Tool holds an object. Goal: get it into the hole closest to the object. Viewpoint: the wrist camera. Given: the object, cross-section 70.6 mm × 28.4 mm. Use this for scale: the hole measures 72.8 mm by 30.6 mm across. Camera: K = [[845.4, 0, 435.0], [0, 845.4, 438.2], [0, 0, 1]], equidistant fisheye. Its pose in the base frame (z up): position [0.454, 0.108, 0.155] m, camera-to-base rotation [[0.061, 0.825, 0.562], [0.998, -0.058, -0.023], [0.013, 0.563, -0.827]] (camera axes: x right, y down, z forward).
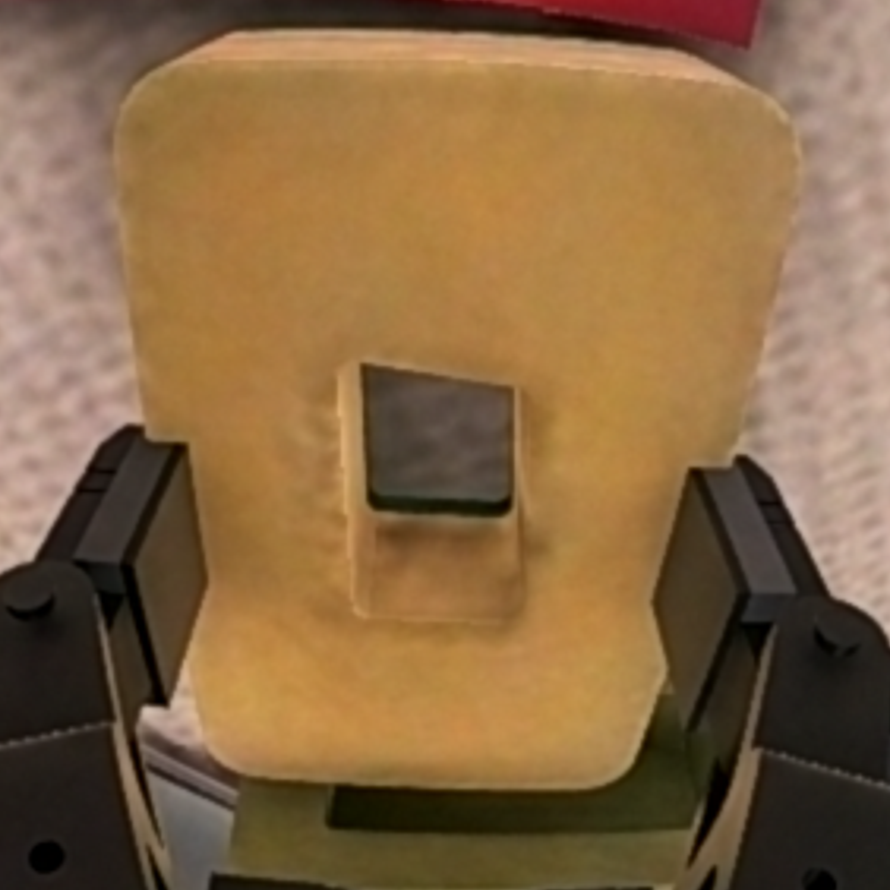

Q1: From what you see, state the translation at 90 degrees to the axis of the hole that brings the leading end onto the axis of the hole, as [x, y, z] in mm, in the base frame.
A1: [2.8, 20.6, 6.7]

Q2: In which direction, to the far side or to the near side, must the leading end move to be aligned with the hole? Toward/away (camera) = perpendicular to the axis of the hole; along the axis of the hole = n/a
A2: Near side

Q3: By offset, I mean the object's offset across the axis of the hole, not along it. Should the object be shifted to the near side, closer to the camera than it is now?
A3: Yes

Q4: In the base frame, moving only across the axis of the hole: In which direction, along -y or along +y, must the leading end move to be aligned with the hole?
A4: +y

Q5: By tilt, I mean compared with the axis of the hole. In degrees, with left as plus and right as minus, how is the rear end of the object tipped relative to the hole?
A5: +2°

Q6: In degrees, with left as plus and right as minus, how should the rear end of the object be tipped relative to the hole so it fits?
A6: -2°

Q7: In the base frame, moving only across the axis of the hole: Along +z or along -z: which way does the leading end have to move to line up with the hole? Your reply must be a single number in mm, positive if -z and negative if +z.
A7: -7

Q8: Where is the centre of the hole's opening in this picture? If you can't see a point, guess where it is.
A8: (537, 760)

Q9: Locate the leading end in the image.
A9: (419, 725)

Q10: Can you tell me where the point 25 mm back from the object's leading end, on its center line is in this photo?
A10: (425, 630)

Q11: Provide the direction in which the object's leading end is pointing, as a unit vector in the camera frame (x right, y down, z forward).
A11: [-0.05, 0.83, 0.55]

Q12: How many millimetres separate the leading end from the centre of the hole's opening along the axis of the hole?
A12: 1 mm

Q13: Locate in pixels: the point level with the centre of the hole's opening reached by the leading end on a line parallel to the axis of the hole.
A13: (419, 728)

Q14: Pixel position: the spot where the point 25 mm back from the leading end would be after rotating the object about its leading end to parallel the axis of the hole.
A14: (429, 631)
